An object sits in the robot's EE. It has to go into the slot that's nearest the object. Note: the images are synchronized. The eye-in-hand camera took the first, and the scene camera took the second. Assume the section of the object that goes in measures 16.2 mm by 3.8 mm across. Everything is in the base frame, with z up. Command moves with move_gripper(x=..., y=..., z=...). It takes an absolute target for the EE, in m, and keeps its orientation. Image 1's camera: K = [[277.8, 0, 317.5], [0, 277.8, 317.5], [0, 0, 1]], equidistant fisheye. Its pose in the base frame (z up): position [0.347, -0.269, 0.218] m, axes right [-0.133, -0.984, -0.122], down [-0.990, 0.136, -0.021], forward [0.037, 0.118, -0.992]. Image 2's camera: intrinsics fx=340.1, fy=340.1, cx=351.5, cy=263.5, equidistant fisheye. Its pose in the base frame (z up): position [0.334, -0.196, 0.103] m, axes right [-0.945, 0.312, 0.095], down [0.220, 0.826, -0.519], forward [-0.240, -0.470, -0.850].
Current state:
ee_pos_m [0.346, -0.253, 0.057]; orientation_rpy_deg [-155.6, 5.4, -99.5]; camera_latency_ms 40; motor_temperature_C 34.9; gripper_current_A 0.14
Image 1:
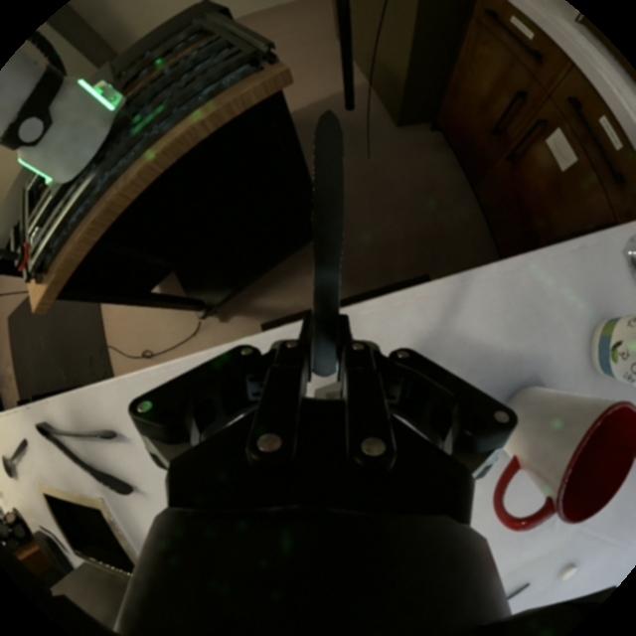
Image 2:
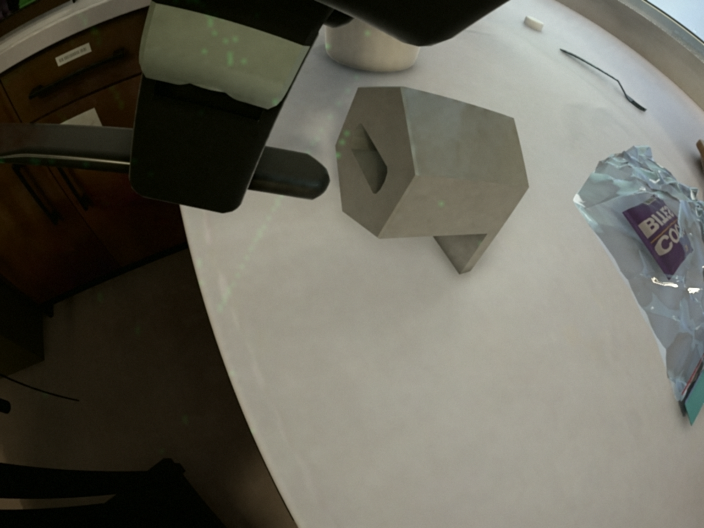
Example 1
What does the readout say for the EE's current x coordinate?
0.346
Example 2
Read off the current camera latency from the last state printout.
40 ms
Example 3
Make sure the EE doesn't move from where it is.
move_gripper(x=0.346, y=-0.253, z=0.057)
